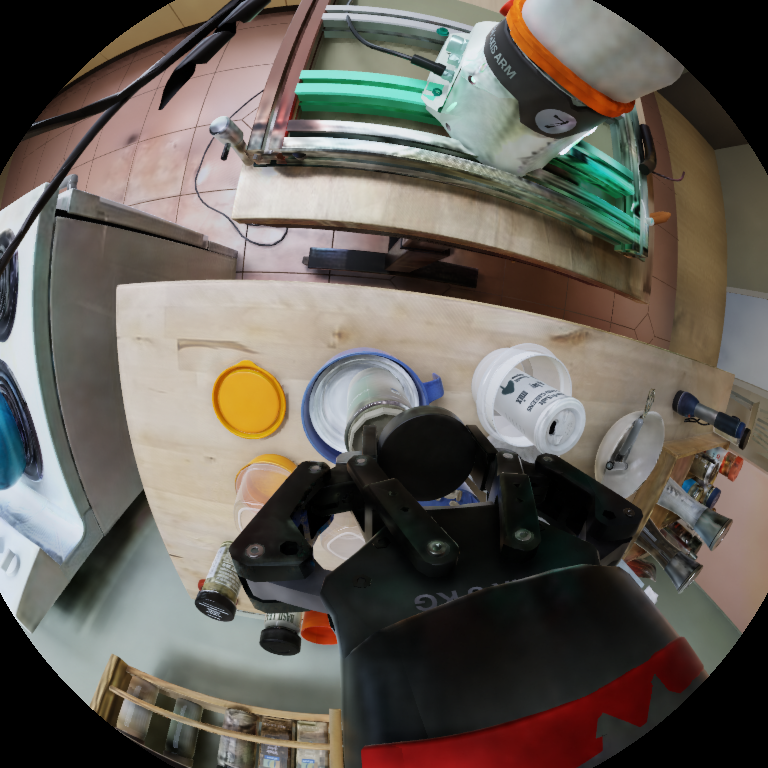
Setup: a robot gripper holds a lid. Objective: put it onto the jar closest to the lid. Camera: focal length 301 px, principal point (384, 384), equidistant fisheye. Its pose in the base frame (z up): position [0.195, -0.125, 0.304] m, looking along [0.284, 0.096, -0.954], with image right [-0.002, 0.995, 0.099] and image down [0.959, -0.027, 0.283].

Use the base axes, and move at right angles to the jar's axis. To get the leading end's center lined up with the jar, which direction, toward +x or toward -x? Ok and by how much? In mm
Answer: +x, 7.2 mm
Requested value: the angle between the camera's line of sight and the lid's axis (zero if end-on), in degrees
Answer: 28°
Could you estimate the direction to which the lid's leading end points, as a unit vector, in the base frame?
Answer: [0.06, 0.04, -1.00]
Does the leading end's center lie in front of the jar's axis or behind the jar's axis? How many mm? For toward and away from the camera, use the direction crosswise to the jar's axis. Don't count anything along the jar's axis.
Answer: In front, 1.4 mm
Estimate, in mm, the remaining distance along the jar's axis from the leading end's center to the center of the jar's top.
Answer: 20.1 mm
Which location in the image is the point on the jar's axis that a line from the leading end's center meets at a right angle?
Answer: (390, 463)
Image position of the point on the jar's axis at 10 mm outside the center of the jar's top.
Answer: (388, 454)
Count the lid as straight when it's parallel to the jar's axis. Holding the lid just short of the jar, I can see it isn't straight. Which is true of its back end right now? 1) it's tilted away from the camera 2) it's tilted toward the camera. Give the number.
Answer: 2
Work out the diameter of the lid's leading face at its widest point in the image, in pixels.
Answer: 94 px
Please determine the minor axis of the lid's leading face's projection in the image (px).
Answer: 82 px
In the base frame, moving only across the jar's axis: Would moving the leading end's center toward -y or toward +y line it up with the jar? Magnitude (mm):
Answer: -y, 17.9 mm
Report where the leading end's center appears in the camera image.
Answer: (424, 450)
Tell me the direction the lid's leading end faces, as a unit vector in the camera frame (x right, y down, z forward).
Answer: [-0.06, -0.23, 0.97]
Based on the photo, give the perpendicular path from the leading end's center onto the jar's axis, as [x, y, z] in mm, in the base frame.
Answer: [7.2, -17.9, 0.0]
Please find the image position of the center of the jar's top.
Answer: (386, 446)
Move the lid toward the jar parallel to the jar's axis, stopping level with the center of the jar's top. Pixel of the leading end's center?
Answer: (416, 433)
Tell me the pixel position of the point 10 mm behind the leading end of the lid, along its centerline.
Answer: (427, 458)
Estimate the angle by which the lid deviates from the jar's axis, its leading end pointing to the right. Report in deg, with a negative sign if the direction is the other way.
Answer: +1
